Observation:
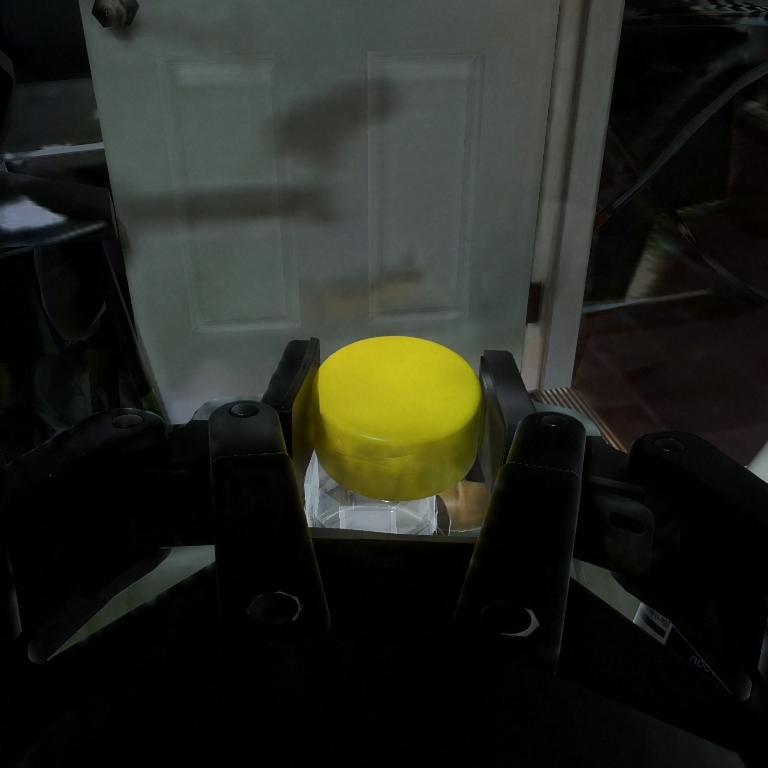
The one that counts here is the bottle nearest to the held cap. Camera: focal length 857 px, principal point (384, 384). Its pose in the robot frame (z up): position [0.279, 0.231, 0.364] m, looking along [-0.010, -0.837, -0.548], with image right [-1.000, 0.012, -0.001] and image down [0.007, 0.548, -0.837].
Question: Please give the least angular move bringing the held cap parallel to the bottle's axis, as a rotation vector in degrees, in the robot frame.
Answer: [6, 1, 0]
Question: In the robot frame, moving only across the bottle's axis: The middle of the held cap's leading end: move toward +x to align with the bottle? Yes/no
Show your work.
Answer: Move to the right ≈ -5.2 mm, along [-1.00, 0.01, 0.00]
Move away from the viewer ≈ -3.2 mm, along [-0.01, -1.00, 0.00]
x: -5.2 × -1.0 + -3.2 × -0.01 = 5.2 mm
Answer: Yes
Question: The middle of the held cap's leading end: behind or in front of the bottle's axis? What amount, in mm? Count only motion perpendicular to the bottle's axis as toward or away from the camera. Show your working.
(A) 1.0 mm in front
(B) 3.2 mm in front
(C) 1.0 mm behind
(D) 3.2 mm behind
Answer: Bottom at (395, 442), bottle at (370, 467)
Gap along the axis ≈ 4.1 mm
Pushed straight on, it lands at (395, 457)
Its miss has a component of 9.3 px away from the viewer
Scale that way ≈ 2.94 px/mm
Offset = 9.3 / 2.94 = 3.2 mm
Answer: D
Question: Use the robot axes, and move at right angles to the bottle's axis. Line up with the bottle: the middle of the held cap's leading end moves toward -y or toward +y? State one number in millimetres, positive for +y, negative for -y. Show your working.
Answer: Move to the right ≈ -5.2 mm, along [-1.00, 0.01, 0.00]
Move away from the viewer ≈ -3.2 mm, along [-0.01, -1.00, 0.00]
y: -5.2 × 0.01 + -3.2 × -1.0 = 3.1 mm
Answer: +3.1
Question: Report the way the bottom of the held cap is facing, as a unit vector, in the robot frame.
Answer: [0.01, -0.10, -0.99]
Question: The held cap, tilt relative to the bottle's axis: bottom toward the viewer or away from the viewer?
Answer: Away
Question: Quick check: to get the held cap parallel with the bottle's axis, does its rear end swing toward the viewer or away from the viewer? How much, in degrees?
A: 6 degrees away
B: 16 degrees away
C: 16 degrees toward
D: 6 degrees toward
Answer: A
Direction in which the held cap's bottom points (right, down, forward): [-0.01, 0.78, 0.63]
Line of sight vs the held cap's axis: 47 degrees
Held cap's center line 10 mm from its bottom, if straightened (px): (396, 403)
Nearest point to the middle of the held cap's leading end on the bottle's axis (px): (370, 451)
